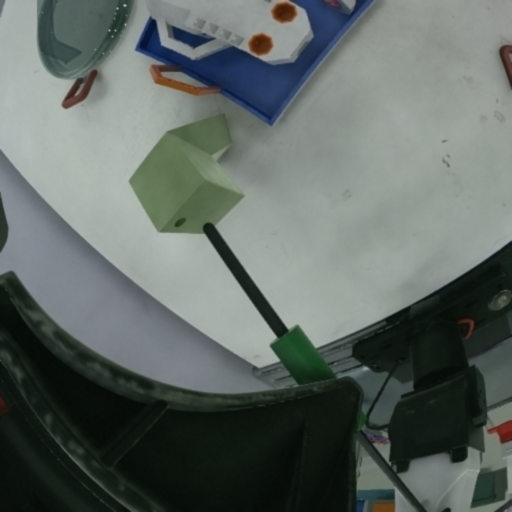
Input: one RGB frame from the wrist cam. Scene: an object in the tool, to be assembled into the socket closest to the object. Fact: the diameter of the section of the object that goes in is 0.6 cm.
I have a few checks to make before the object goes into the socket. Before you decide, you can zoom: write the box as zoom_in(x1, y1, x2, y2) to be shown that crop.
zoom_in(140, 180, 240, 280)
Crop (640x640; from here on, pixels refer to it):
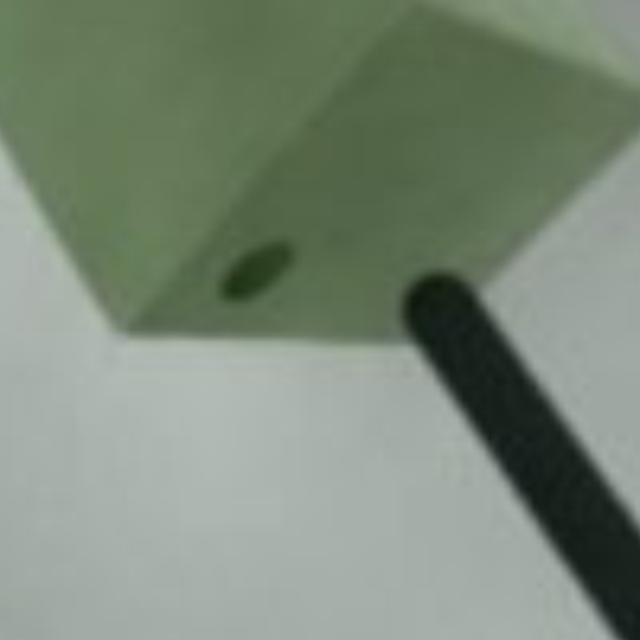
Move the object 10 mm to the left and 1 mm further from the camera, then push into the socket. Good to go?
Not yet. Swing the object's rear end 3° further from the camera, pivoting on its leading end. Then make that move, and push it straight in.
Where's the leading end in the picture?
(420, 281)
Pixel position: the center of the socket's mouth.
(257, 272)
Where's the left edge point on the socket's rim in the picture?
(222, 298)
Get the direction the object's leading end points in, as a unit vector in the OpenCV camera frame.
[-0.58, -0.79, 0.23]
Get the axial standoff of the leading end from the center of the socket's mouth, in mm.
9
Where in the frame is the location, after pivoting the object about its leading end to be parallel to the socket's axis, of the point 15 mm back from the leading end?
(533, 436)
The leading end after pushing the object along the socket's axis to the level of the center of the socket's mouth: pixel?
(356, 193)
